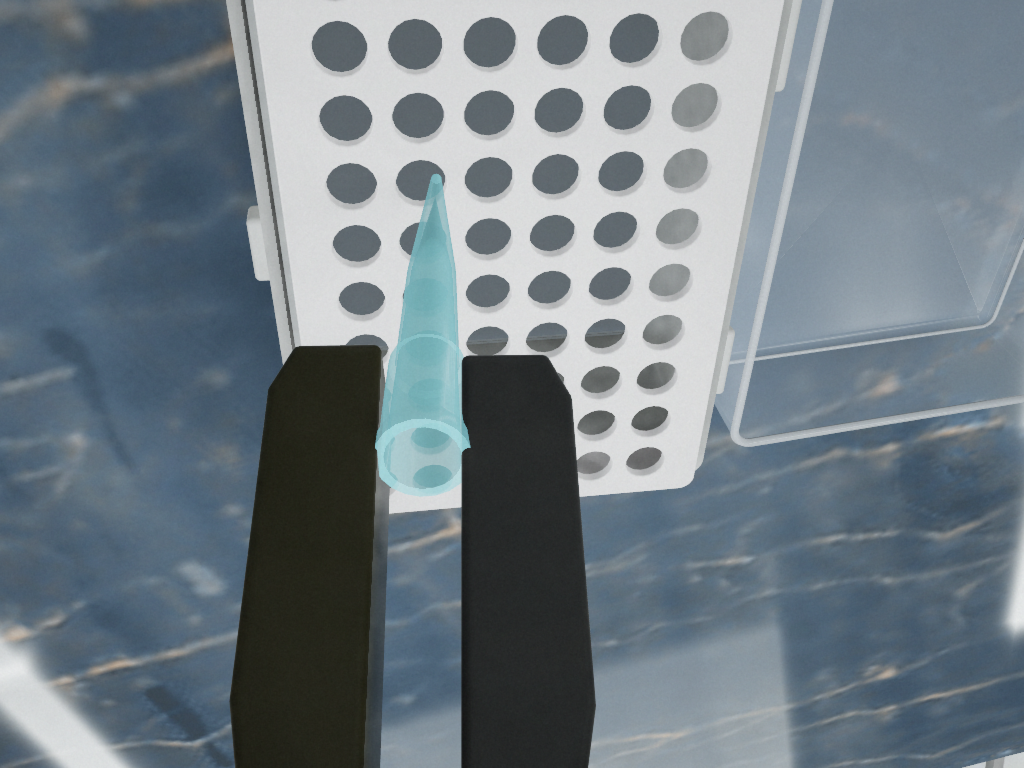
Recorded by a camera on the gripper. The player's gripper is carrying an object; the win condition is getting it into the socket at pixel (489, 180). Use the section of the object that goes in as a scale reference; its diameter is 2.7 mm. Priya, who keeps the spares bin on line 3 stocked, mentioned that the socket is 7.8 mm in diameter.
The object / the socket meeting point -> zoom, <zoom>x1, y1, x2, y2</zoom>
<zoom>280, 50, 540, 310</zoom>
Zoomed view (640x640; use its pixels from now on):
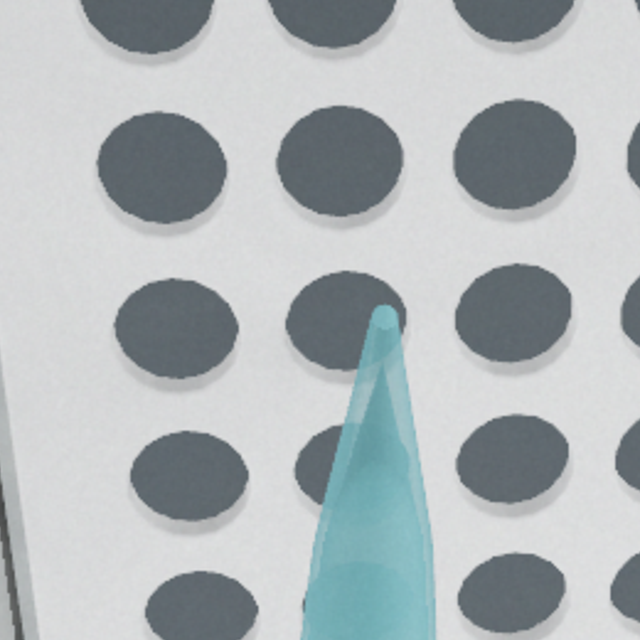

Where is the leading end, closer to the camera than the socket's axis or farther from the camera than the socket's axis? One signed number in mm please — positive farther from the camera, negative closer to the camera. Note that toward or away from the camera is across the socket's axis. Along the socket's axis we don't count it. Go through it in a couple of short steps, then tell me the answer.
Leading end at (384, 317), socket at (516, 322)
Gap along the axis ≈ 0.3 mm
Pushed straight in, it lands at (384, 315)
Its miss has a component of 35.9 px closer to the camera
Scale that way ≈ 14.51 px/mm
Offset = 35.9 / 14.51 = 2.5 mm
So: -2.5

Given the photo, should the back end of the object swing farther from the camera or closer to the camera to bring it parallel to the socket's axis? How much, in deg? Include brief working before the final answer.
If it were straight, the object would be seen about 27° from end-on
It's seen about 22° from end-on
Its back end leans 27 - 22 = 5° closer to the camera, so its leading end points farther from the camera
So: farther, 5°
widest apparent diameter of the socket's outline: 123 px
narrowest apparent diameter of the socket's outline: 111 px
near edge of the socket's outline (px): (504, 266)
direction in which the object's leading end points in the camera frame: [-0.05, -0.55, 0.83]
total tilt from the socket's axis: 7°
